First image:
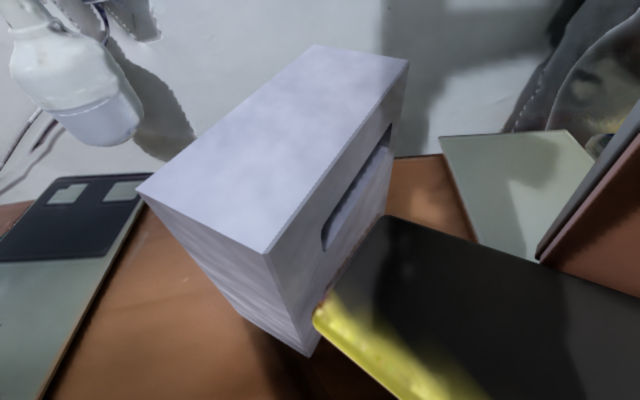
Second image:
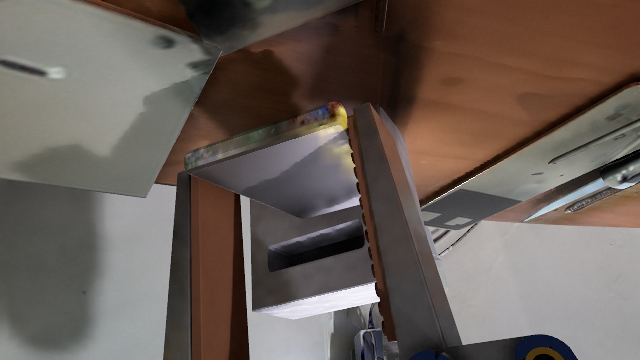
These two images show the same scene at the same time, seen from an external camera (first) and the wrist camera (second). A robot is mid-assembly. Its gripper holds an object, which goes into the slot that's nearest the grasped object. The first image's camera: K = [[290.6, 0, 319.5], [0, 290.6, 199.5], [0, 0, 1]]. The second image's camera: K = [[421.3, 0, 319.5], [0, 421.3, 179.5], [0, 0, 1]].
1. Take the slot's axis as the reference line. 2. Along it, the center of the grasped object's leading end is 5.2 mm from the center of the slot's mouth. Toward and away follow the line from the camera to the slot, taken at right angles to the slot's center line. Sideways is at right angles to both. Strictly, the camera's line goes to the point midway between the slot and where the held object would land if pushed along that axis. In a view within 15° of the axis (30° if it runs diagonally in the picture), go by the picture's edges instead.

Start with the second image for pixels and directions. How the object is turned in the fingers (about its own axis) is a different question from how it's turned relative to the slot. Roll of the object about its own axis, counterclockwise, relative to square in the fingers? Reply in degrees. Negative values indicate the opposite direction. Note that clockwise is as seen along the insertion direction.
0
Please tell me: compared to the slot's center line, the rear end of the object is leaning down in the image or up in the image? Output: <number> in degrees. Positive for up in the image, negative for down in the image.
-1
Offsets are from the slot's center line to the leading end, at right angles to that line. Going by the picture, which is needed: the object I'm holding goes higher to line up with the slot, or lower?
lower
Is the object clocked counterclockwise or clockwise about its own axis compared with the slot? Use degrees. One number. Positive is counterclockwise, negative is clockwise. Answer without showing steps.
0
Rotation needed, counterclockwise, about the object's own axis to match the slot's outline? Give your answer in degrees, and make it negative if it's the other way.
0
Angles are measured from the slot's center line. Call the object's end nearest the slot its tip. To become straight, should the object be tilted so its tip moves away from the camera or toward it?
It should be tilted so its tip moves toward the camera.
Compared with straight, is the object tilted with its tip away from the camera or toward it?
It's tilted with its tip away from the camera.
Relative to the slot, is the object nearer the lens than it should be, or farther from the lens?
Nearer
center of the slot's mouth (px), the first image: [361, 181]
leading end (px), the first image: [348, 263]
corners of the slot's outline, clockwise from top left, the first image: [393, 119], [388, 149], [323, 256], [320, 230]
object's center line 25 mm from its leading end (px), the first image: [440, 311]
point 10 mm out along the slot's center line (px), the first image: [395, 193]
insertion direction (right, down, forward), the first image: [-0.87, -0.34, 0.36]
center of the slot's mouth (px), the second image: [313, 246]
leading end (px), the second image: [344, 202]
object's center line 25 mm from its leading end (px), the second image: [318, 183]
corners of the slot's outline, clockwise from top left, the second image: [267, 246], [361, 217], [366, 246], [268, 273]
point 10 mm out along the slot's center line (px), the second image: [299, 240]
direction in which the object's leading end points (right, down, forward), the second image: [0.39, 0.30, 0.87]
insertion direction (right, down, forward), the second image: [0.50, 0.37, 0.78]
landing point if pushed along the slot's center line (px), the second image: [349, 206]
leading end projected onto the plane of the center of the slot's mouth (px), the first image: [331, 255]
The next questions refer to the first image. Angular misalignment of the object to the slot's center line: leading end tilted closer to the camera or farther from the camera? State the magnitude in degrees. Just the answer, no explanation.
9° farther
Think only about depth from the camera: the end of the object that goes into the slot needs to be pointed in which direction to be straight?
Toward the camera
